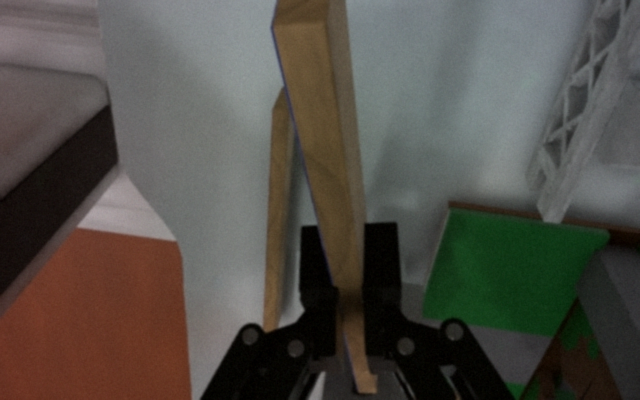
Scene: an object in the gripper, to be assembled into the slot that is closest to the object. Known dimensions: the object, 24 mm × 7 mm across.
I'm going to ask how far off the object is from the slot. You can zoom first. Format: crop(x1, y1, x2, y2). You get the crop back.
crop(270, 200, 470, 400)
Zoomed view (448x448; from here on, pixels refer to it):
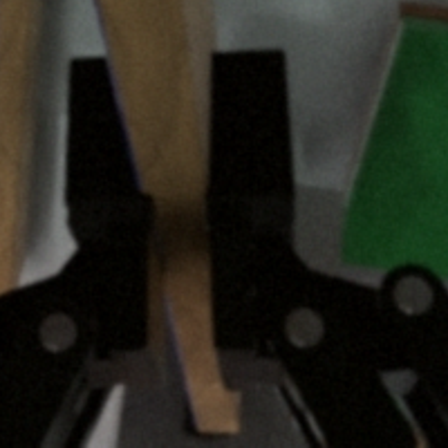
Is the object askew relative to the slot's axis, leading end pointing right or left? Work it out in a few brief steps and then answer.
Leading end at (219,357)
50 mm back along its center line: (198,225)
If it were straight, that would be at (265,324)
The difference has a component of 60.3 px left
At about 7.91 px/mm, that's 60.3 / 7.91 = 7.6 mm
Its rear end leans asin(7.6 / 50) = 9° that way, so its leading end points right
So: right
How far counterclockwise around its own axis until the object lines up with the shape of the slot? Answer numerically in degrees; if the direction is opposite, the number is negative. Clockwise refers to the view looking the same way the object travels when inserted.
-5
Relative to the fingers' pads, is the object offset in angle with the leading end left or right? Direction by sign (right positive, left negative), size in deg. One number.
0
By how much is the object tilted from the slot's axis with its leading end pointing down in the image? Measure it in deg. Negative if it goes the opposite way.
+14
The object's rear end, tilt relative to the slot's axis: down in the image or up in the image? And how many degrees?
up, 14°
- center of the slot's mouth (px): (213,361)
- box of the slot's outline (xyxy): [181, 285, 243, 441]
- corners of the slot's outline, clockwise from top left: (198,285), (243,291), (228,441), (181,434)
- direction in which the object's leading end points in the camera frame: [0.13, 0.59, 0.80]
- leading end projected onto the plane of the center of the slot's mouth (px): (212,362)
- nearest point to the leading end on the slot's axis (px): (220,356)
